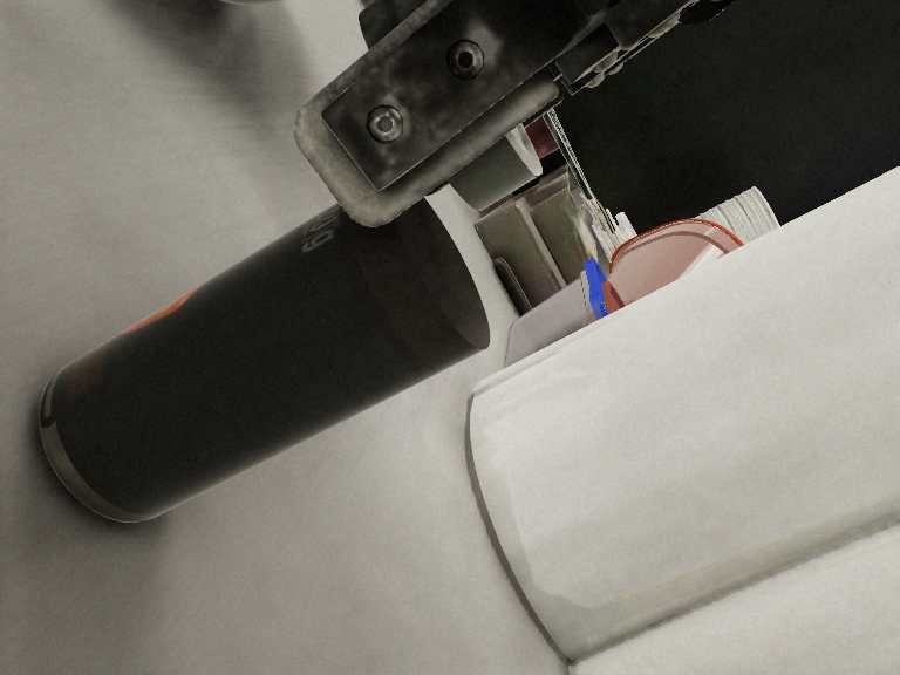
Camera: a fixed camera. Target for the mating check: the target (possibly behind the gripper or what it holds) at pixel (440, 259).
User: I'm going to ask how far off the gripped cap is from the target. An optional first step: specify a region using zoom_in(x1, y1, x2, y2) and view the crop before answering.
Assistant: zoom_in(90, 0, 590, 500)
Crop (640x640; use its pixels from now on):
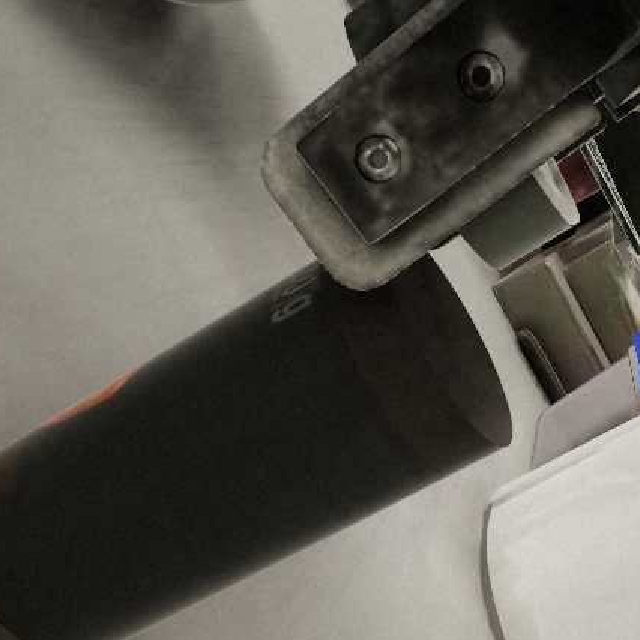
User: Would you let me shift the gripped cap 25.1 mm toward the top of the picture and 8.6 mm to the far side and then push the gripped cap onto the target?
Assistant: Not yet. That move goes the wrong way. Move the gripped cap 25.1 mm toward the bottom of the picture and 8.6 mm to the far side. Then guide it straight on.
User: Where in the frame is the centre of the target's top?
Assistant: (449,332)
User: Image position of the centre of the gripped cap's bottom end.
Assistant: (429,145)
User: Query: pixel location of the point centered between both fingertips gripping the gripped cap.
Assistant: (344,225)
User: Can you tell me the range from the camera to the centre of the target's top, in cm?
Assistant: 15.9 cm
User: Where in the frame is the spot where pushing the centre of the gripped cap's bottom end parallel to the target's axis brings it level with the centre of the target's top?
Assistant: (352,191)
